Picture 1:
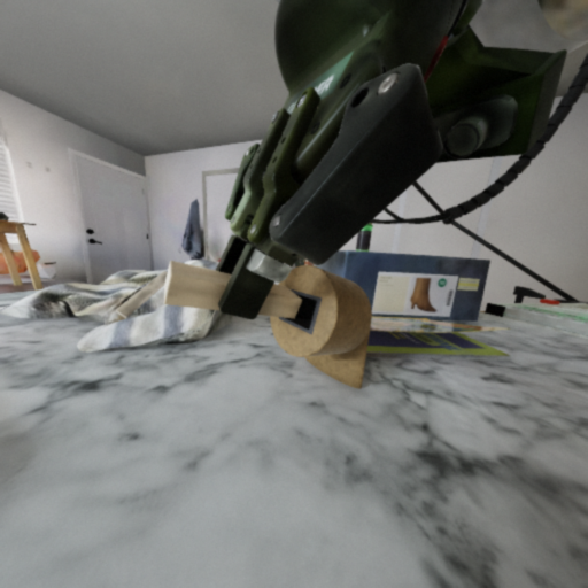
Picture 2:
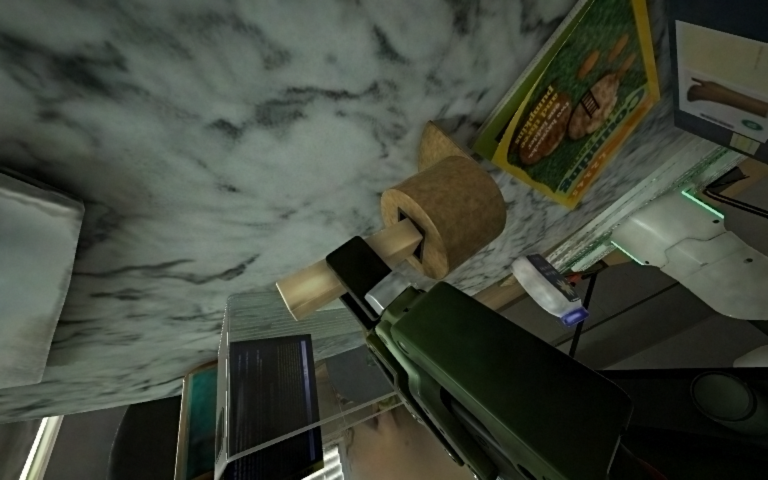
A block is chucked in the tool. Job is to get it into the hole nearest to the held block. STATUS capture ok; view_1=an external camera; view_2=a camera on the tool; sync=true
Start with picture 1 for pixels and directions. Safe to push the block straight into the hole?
Not yet. Swing the block's back end 7° toward the viewer, pivoting on its leading end. Twist it 13° anticlockwise, as seen from its back end. Shift the block 4.5 mm toward the bottom of the picture and 5.6 mm toward the viewer. Then guide it straight in.

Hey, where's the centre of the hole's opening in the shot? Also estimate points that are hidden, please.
(298, 309)

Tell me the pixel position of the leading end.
(290, 301)

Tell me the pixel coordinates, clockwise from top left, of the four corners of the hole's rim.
(288, 291), (317, 300), (309, 329), (281, 317)

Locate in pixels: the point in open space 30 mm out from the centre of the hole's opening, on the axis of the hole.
(264, 304)

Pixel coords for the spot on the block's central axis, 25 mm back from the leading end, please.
(260, 296)

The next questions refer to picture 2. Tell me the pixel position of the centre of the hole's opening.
(410, 236)

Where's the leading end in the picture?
(410, 237)

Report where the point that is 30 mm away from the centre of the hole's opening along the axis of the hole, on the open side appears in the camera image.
(371, 261)

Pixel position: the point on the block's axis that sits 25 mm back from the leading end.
(375, 255)

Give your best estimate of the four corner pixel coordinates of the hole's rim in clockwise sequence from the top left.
(400, 211), (422, 232), (419, 259), (400, 240)

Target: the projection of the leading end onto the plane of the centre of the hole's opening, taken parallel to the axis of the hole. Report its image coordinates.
(414, 234)

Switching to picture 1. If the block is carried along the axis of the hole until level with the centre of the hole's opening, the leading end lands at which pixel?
(293, 302)

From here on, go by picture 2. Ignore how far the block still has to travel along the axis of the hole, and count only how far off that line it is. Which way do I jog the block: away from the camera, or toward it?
away

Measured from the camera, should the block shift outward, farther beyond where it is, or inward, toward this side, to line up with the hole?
Outward
